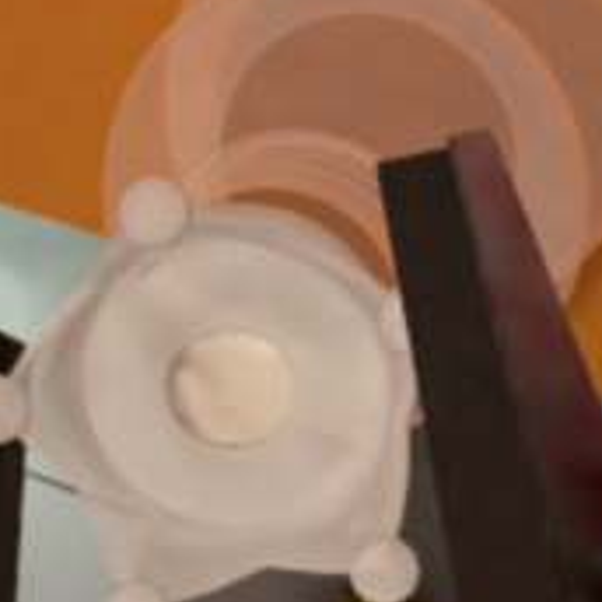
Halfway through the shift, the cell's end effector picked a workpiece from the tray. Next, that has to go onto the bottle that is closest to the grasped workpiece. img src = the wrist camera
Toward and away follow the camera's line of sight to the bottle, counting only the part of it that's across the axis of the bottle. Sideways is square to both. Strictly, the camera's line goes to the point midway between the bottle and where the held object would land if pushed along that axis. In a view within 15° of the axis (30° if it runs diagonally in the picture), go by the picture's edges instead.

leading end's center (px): [242, 352]
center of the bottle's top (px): [275, 308]
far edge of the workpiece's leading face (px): [172, 470]
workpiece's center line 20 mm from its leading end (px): [223, 404]
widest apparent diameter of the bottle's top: 277 px
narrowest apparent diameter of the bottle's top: 246 px
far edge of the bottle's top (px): [214, 407]
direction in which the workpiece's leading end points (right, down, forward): [0.13, -0.29, 0.95]
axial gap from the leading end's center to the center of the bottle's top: 0.006 m
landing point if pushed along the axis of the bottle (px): [254, 331]
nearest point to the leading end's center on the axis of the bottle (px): [263, 328]
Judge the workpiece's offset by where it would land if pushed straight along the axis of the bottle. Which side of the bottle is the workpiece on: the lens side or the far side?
the far side
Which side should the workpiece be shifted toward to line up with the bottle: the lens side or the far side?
the lens side
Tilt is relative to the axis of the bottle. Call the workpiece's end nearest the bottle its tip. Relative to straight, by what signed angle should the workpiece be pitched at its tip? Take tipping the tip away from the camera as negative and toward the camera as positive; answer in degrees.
+14°
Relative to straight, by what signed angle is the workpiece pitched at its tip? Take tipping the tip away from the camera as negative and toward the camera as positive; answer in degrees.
-14°
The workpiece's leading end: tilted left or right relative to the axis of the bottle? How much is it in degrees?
4 deg left
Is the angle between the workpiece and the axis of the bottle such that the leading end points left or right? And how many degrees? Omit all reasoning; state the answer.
4 deg left
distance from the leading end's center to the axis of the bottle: 0.005 m
